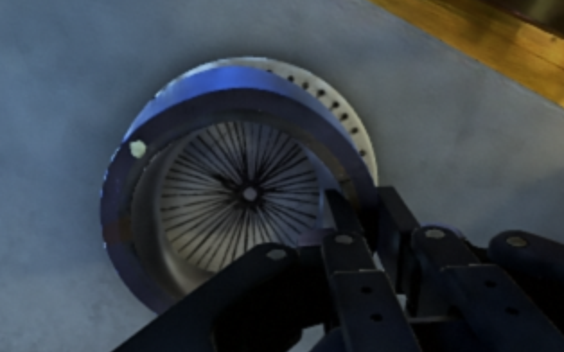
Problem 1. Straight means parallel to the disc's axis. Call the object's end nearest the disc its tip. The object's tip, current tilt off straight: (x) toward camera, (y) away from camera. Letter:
x
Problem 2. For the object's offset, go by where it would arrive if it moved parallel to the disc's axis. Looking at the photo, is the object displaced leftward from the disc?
Yes
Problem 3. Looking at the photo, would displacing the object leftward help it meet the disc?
No
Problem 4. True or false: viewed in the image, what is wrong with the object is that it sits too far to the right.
False
